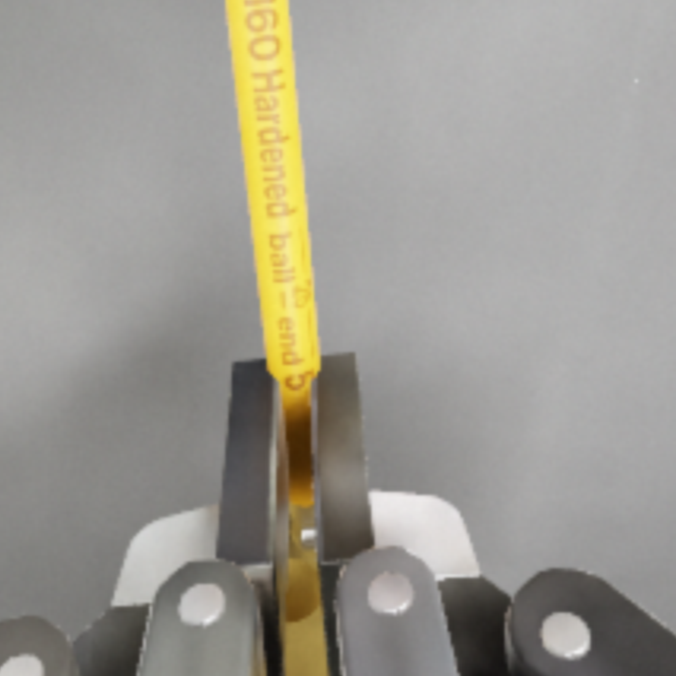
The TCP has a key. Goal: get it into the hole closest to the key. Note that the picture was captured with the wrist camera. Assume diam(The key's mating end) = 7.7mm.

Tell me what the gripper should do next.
Swing the key's rear end 4° right, pivoting on its leading end. Move the key 3.8 mm left and 7.9 mm towards the camera. Then push it straight in.
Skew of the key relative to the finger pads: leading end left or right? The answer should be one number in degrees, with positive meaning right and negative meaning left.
0
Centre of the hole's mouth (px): (287, 589)
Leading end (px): (311, 539)
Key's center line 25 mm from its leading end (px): (299, 420)
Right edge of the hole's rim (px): (323, 588)
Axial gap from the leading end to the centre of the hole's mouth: 1.2 mm
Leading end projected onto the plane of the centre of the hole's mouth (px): (311, 544)
